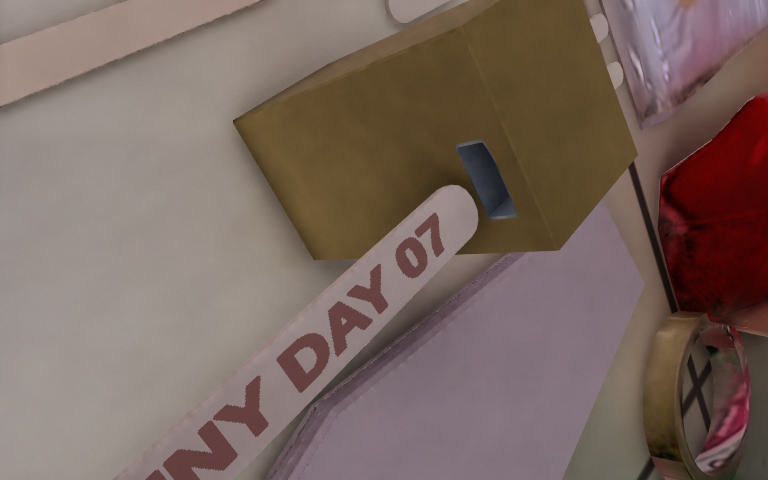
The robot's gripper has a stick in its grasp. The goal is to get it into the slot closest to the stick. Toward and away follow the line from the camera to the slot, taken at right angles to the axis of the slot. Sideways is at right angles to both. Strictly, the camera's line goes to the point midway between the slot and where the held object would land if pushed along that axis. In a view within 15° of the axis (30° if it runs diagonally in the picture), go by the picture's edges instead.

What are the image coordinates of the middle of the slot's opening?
(487, 181)
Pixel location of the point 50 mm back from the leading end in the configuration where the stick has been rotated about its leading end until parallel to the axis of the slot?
(257, 400)
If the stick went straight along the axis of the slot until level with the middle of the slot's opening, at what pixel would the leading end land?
(477, 191)
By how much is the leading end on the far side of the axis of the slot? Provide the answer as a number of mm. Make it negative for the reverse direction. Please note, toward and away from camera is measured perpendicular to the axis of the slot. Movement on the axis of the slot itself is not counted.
3.6
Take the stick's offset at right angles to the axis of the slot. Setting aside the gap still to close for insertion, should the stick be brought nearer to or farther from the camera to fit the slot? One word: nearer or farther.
nearer
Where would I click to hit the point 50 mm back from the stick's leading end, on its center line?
(258, 401)
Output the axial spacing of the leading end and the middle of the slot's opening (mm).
2.6 mm
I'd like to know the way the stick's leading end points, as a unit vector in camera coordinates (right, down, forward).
[0.62, -0.55, 0.56]
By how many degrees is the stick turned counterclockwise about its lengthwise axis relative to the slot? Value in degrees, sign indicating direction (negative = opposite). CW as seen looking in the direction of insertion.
6
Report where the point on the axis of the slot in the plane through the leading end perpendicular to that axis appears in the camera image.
(479, 188)
